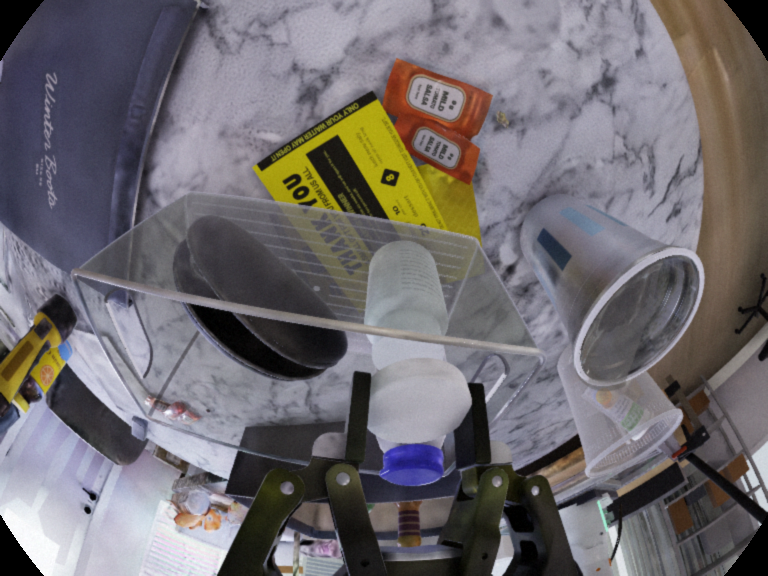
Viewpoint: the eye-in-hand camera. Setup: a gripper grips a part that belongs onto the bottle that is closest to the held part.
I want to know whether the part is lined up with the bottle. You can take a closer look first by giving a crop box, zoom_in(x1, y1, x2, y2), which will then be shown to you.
zoom_in(270, 250, 520, 500)
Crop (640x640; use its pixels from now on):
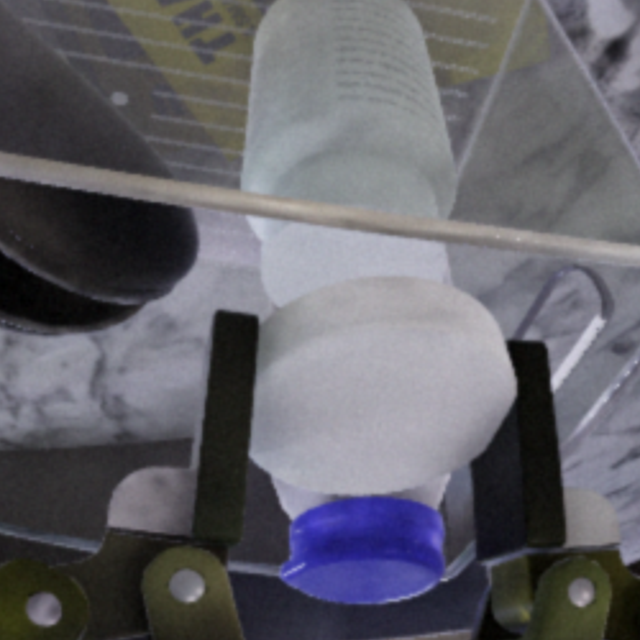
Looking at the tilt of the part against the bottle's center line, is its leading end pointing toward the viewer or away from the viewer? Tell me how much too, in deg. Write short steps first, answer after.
Leading end at [371, 373]
10 mm back along its center line: [378, 418]
If it were straight, that would be at [375, 421]
The difference has a component of 2.6 px toward the viewer
At about 3.18 px/mm, that's 2.6 / 3.18 = 0.8 mm
Its tail end leans asin(0.8 / 10) = 5° that way, so its leading end points away from the viewer
Answer: 5° away
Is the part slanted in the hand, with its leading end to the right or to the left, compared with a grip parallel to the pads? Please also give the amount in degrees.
1° left
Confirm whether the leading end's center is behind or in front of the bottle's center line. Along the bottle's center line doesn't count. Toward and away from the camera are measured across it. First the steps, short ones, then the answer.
Leading end at [371, 373], bottle at [353, 273]
Gap along the axis ≈ 37.1 mm
Pushed straight on, it lands at [359, 227]
Its miss has a component of 44.9 px toward the viewer
Scale that way ≈ 3.3 px/mm
Offset = 44.9 / 3.3 = 13.6 mm
Answer: in front
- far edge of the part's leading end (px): [376, 449]
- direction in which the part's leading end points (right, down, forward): [-0.04, -0.48, 0.88]
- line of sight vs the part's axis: 50°
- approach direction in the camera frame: [0.01, -0.56, 0.83]
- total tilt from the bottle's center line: 6°
